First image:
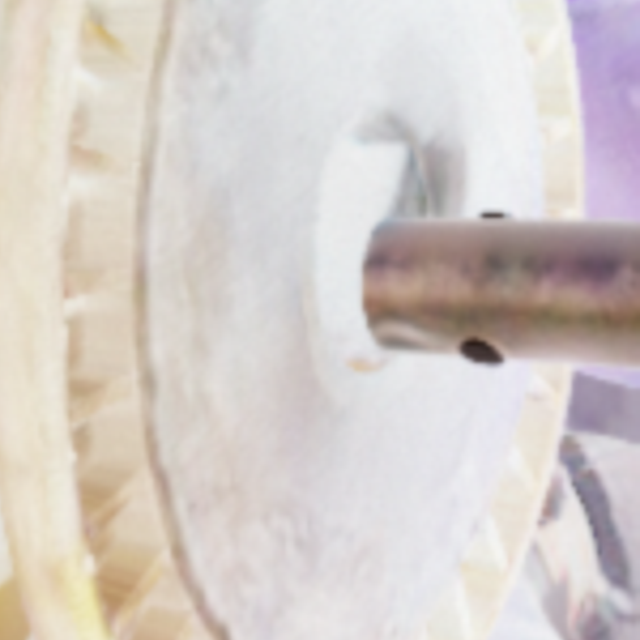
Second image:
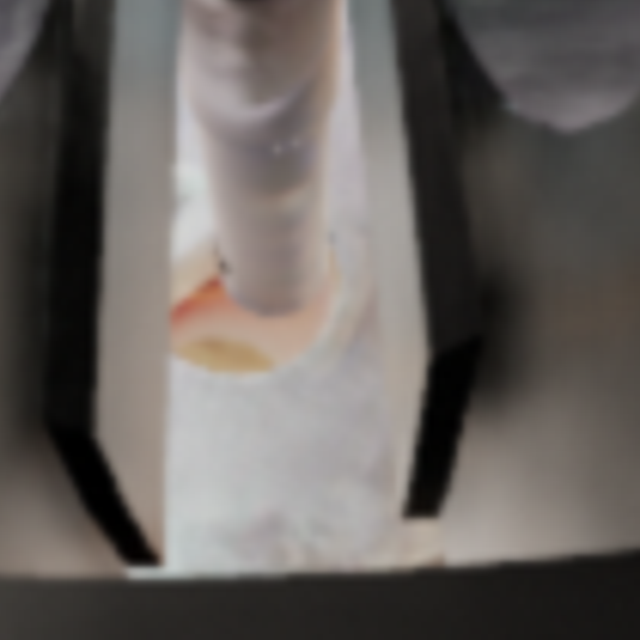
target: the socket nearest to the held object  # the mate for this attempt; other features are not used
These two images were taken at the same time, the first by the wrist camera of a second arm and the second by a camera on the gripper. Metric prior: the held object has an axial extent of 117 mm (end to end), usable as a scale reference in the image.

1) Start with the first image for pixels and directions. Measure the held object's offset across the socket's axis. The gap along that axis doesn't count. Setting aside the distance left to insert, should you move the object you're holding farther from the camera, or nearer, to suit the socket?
Farther

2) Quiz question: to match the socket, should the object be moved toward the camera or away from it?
Away from it

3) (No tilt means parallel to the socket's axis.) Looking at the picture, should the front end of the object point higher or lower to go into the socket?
higher

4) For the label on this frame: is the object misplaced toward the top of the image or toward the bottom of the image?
Bottom
